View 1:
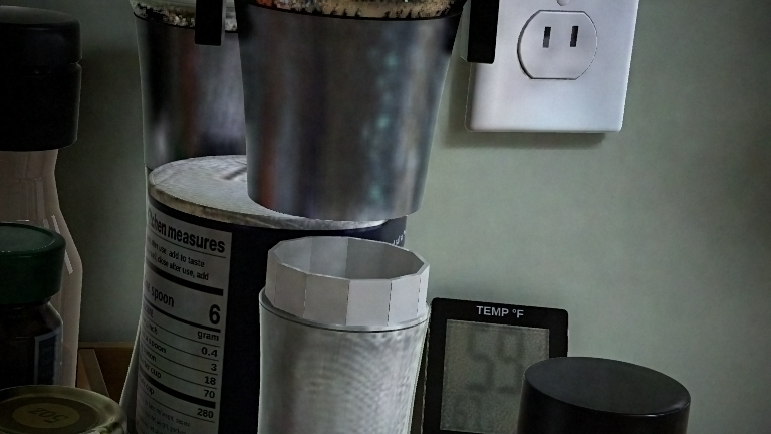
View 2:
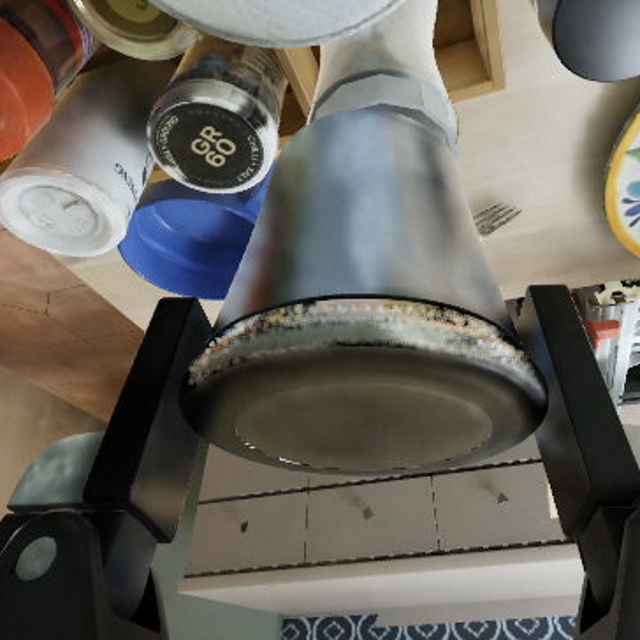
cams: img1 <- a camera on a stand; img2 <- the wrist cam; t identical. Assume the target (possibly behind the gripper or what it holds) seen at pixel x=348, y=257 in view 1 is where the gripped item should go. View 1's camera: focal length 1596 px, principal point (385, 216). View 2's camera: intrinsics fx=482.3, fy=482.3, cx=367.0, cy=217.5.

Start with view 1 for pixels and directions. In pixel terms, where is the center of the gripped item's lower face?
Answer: (335, 197)
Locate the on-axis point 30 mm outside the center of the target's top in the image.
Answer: (358, 150)
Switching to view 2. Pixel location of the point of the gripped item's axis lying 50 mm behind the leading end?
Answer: (364, 363)
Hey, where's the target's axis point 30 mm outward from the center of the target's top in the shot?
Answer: (387, 240)
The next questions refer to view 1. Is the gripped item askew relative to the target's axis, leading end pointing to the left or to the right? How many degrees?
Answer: right, 1°
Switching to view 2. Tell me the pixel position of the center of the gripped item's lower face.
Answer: (365, 184)
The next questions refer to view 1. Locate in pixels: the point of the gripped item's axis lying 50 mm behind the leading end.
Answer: (347, 15)
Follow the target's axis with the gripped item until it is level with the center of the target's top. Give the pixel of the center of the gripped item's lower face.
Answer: (330, 250)
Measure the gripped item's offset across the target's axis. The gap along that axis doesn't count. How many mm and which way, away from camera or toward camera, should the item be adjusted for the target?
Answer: 5.5 mm toward the camera.
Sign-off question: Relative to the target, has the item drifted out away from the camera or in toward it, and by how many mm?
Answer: Out away from the camera, 5.5 mm
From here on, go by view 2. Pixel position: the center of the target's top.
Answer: (383, 163)
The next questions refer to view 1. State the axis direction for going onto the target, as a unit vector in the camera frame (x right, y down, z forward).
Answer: [-0.09, 0.97, 0.24]
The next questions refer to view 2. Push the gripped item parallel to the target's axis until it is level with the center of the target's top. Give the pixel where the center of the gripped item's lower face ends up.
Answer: (365, 149)
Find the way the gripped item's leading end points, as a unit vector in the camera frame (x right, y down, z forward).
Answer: [0.00, -0.74, 0.67]
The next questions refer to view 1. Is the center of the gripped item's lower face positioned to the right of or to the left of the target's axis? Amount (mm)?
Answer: left, 5.2 mm
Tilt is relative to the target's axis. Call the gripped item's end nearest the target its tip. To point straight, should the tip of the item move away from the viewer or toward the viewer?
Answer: toward
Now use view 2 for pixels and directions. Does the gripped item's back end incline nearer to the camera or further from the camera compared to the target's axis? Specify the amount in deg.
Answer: further, 2°
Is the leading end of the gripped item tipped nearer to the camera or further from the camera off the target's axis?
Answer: nearer
